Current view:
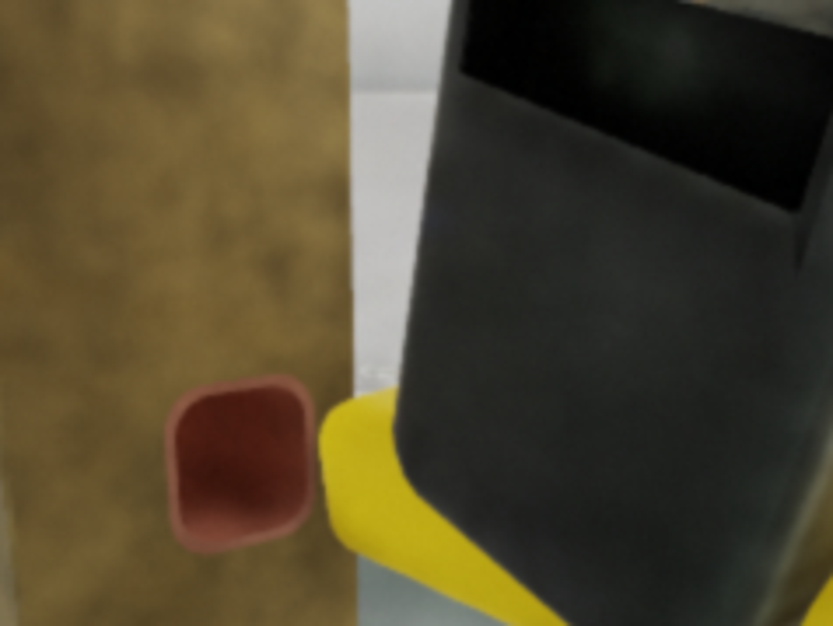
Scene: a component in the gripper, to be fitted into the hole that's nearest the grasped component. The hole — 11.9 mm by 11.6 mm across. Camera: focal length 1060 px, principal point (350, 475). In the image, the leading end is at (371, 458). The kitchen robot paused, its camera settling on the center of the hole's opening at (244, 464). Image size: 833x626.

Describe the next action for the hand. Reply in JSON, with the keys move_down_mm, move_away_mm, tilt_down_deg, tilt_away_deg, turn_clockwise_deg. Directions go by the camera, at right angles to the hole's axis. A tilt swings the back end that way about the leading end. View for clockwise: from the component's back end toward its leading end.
{"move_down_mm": 4.0, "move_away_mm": -3.2, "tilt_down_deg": 1, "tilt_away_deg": 1, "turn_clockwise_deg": 7}

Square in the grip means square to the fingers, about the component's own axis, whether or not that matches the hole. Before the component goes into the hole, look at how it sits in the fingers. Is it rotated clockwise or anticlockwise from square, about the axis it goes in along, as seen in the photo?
It's rotated anticlockwise from square.

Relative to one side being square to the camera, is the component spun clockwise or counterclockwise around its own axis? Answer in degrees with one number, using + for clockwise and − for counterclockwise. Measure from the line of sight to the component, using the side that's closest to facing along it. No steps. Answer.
-32

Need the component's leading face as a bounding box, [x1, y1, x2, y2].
[302, 372, 433, 546]

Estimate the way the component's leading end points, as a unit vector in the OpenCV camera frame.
[-0.56, -0.21, 0.80]

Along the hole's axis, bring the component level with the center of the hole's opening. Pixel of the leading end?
(294, 430)

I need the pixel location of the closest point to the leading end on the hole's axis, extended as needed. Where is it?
(318, 497)
